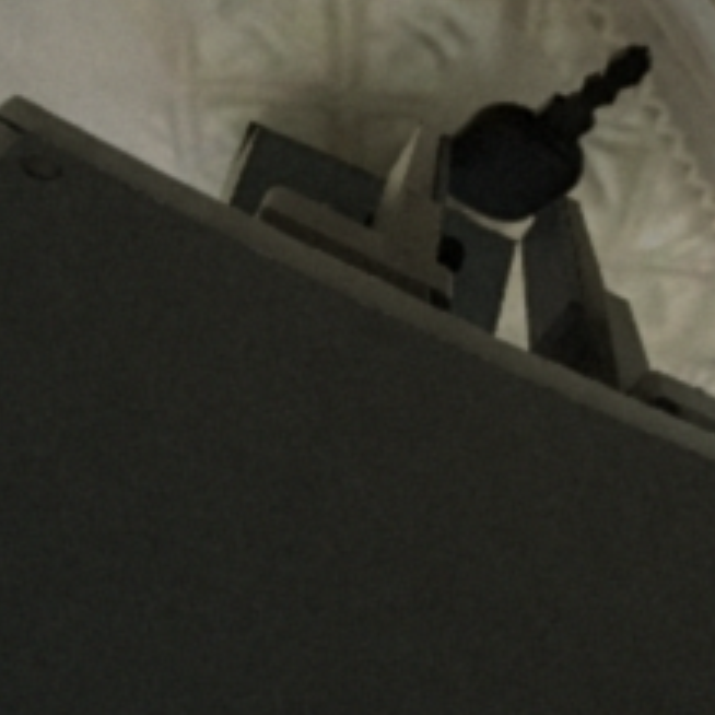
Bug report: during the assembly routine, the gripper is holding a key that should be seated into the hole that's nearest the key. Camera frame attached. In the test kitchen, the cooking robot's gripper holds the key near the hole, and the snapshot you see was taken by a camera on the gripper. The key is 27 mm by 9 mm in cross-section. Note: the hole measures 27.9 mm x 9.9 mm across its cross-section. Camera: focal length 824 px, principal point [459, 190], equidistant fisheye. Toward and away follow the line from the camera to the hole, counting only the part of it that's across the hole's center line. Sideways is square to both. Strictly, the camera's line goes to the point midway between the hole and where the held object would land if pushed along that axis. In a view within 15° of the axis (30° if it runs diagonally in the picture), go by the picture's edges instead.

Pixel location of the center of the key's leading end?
[467, 196]
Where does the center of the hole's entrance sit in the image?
[415, 241]
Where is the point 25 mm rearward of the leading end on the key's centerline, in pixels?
[522, 152]
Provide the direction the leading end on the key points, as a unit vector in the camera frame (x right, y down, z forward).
[-0.45, 0.37, 0.81]
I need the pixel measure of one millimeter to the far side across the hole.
3.6
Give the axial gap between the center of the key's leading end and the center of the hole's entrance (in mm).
20 mm
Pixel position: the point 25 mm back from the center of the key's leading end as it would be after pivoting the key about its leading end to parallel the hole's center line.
[521, 163]
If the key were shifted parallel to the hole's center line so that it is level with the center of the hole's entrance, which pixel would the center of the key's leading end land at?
[432, 218]
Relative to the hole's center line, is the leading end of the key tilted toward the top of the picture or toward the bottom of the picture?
down
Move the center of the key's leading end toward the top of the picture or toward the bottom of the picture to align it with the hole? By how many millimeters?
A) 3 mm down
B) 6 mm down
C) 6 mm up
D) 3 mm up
A
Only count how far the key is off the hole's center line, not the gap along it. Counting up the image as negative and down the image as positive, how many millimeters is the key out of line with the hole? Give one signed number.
-3 mm
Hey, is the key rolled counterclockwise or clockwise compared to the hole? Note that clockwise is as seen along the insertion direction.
clockwise
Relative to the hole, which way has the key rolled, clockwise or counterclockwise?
clockwise
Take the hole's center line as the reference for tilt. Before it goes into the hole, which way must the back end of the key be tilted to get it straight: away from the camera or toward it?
The back end must be tilted 4° toward the camera.
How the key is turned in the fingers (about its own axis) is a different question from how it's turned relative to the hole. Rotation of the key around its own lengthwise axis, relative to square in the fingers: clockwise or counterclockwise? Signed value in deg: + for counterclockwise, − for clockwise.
-1
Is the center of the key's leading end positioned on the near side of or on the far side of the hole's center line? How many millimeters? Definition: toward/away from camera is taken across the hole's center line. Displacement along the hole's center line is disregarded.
far side, 8 mm
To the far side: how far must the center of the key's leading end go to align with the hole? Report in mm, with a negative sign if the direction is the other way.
-8
